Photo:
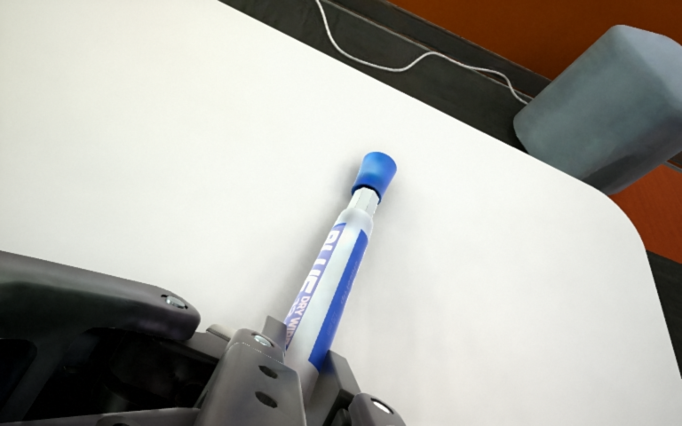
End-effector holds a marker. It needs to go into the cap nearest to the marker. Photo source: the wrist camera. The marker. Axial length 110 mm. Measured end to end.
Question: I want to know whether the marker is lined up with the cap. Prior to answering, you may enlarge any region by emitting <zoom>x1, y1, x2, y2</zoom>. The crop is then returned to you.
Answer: <zoom>290, 160, 400, 270</zoom>
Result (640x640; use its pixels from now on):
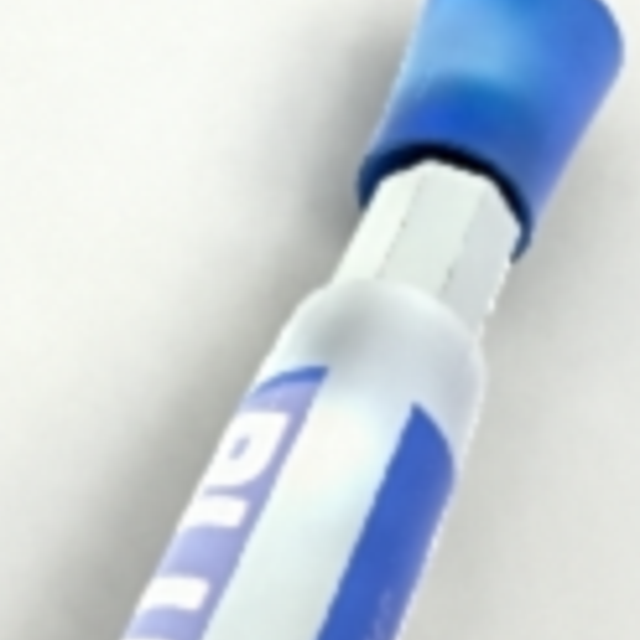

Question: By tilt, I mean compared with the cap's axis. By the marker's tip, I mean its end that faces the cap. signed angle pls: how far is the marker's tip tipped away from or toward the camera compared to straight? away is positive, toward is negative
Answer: +11°

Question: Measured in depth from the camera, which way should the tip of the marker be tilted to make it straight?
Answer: Toward the camera

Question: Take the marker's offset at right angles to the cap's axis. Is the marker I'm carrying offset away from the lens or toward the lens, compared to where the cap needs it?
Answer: It's offset toward the lens.

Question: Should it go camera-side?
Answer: No.

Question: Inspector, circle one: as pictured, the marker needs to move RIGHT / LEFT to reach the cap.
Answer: Left

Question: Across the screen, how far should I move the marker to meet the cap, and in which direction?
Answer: 0.7 mm to the left

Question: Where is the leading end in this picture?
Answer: (444, 227)

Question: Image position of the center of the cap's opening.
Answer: (443, 207)

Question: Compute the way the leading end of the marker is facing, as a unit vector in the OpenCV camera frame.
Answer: [0.29, -0.58, 0.76]

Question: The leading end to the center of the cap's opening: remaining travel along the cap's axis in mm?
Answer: 3.9 mm

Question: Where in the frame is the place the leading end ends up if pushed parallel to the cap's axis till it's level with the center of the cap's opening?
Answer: (458, 195)
